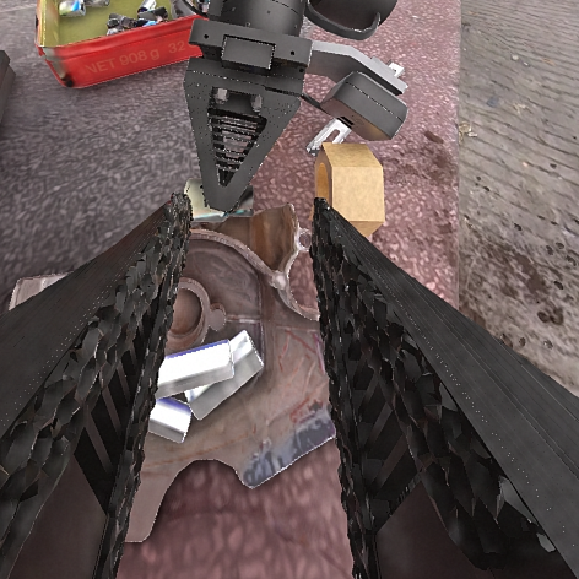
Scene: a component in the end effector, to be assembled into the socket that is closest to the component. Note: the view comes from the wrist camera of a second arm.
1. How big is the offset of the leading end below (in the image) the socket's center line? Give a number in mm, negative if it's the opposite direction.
9

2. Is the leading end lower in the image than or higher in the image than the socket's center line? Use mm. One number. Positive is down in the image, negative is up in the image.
9

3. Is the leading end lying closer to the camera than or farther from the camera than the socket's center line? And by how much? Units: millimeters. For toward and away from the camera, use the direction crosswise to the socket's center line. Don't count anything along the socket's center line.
Unclear from this view: probably between 8 mm closer and 7 mm farther. I'd look again from closer, or from another side.

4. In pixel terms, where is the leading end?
(253, 200)

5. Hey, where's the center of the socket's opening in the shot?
(322, 187)

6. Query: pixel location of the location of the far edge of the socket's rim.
(317, 188)

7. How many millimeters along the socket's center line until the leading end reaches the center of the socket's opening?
43 mm

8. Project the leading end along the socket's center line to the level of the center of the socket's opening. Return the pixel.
(321, 202)

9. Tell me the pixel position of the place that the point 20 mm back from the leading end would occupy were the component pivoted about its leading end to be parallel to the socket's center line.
(222, 199)
